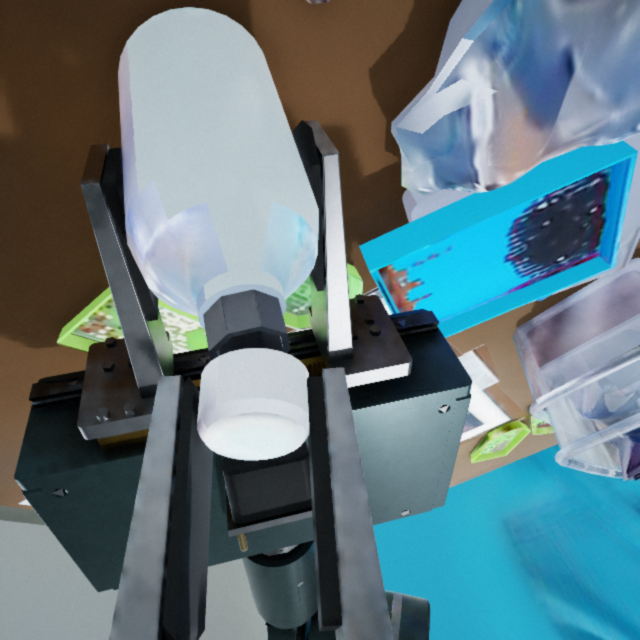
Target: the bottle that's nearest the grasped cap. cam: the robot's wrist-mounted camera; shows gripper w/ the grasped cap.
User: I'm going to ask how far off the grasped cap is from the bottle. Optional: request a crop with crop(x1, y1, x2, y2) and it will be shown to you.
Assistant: crop(160, 280, 330, 450)
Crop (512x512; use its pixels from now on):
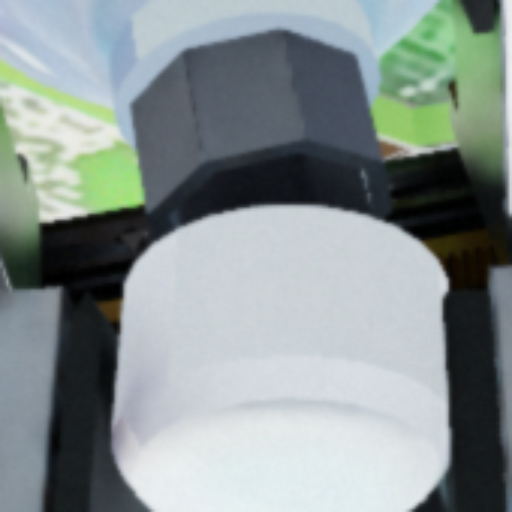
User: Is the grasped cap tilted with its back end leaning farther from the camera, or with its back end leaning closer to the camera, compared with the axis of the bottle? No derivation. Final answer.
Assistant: closer
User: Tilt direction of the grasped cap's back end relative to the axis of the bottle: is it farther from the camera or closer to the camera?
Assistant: closer
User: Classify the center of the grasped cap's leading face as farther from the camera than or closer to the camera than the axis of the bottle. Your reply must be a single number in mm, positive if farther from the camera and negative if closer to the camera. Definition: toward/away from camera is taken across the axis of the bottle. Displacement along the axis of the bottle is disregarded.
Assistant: 3.3
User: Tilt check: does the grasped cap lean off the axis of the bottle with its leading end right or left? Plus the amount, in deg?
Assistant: right, 9°
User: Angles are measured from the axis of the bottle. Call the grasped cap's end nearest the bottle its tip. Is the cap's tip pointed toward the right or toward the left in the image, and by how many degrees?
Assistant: Toward the right, 9°
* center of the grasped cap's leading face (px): (288, 302)
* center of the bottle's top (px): (273, 213)
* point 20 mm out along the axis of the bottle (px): (327, 488)
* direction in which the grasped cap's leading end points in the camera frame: [-0.08, -0.76, 0.64]
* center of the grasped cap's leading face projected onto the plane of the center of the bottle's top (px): (276, 239)
